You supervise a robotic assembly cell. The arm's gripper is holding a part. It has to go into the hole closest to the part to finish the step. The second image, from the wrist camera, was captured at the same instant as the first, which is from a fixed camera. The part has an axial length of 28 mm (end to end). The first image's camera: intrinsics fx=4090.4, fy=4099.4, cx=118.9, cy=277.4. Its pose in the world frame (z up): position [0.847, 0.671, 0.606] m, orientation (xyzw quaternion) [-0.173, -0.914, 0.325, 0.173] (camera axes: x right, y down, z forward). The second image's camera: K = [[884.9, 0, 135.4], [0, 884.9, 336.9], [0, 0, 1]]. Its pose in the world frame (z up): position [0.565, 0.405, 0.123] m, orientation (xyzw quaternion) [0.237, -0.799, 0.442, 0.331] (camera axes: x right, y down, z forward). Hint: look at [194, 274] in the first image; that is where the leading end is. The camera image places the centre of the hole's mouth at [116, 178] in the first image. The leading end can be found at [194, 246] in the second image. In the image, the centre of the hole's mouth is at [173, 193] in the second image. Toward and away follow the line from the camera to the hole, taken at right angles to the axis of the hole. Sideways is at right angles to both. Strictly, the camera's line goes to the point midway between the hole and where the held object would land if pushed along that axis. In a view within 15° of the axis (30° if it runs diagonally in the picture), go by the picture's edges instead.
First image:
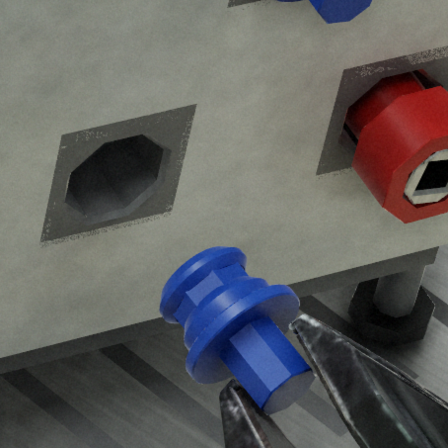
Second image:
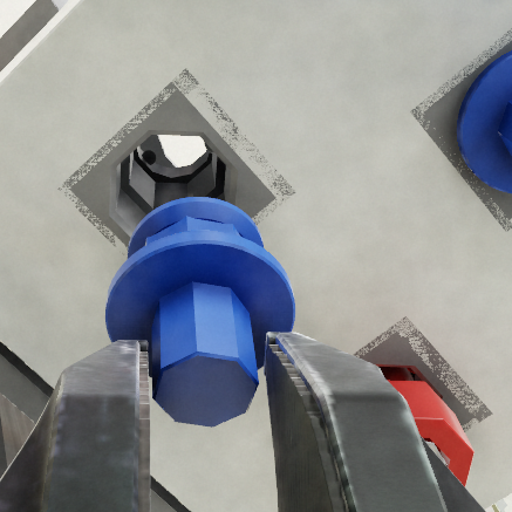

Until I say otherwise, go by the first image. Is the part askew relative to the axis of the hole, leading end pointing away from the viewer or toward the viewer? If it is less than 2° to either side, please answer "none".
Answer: Toward

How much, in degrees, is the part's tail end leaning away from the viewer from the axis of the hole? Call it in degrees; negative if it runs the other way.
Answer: 12.3

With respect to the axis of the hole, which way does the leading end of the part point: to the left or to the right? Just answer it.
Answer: Left

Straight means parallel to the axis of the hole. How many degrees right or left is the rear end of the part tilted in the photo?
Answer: 5.2° right.

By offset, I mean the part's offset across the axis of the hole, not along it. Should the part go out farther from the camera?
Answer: Yes

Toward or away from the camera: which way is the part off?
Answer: Toward the camera
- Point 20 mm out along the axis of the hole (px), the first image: [166, 254]
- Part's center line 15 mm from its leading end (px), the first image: [245, 337]
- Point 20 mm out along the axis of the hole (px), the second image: [173, 237]
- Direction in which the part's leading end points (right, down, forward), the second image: [0.01, -0.65, 0.76]
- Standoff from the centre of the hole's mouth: 28.9 mm
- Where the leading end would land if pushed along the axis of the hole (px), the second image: [191, 180]
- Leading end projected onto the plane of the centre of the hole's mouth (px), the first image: [121, 163]
